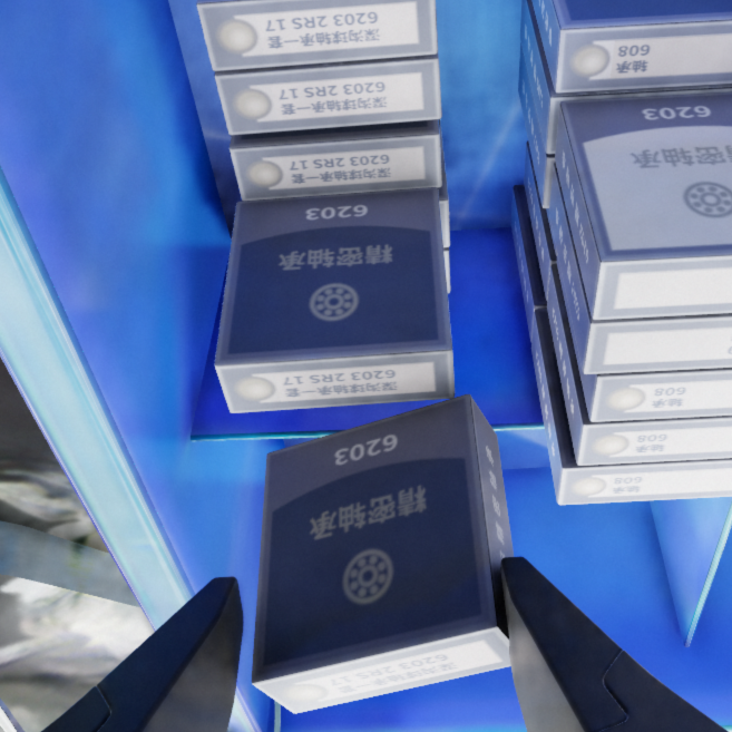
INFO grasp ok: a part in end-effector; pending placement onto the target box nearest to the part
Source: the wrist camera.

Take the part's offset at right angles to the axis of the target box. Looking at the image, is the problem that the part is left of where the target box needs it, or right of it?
It's right of it.
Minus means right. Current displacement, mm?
-5.0 mm
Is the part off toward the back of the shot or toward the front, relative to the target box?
Toward the front
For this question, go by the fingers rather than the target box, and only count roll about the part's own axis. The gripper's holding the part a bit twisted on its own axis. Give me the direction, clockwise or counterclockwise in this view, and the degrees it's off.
Counterclockwise, 20°
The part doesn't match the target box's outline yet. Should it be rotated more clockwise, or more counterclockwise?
It should be rotated more clockwise.
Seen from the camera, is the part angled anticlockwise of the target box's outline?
Yes
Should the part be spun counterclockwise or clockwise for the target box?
Clockwise
